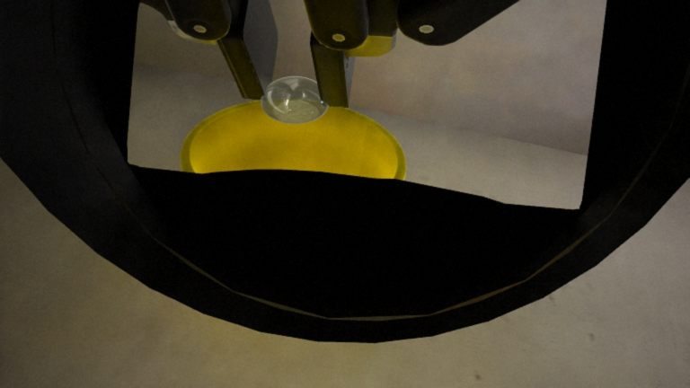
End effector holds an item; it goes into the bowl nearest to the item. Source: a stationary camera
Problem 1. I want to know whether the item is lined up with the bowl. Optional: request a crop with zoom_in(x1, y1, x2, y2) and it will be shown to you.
zoom_in(50, 18, 420, 388)
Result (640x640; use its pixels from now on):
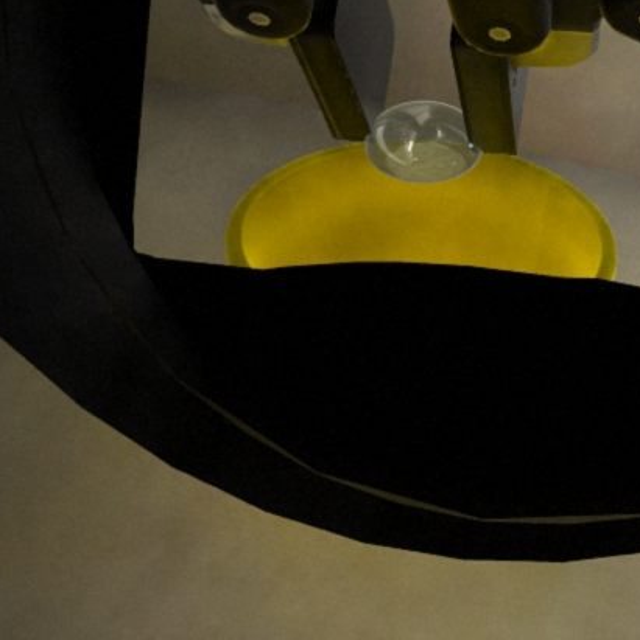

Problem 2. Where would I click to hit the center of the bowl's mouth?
(425, 230)

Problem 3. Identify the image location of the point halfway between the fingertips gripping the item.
(434, 92)

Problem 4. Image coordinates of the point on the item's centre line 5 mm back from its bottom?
(423, 134)

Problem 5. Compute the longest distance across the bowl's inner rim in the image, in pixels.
358

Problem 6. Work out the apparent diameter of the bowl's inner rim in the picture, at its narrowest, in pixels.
194

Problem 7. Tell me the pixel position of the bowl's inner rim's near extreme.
(419, 339)

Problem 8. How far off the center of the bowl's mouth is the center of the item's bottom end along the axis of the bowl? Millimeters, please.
3 mm

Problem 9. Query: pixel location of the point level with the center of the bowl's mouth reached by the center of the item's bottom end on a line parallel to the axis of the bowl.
(422, 177)

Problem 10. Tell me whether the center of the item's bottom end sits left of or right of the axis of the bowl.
Left

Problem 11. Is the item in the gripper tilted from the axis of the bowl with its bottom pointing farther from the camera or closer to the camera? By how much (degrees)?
1° closer

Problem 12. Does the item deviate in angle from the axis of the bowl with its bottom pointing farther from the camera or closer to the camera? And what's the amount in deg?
1° closer

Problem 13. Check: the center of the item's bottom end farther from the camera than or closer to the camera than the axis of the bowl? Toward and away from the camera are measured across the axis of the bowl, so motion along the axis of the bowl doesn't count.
Farther

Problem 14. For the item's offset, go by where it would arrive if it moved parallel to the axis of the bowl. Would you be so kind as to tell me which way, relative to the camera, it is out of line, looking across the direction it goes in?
Away from the camera

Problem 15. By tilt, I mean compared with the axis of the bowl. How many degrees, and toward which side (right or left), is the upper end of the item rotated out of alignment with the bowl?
3° to the left

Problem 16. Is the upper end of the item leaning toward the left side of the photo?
Yes

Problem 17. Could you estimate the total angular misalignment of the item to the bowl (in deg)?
3
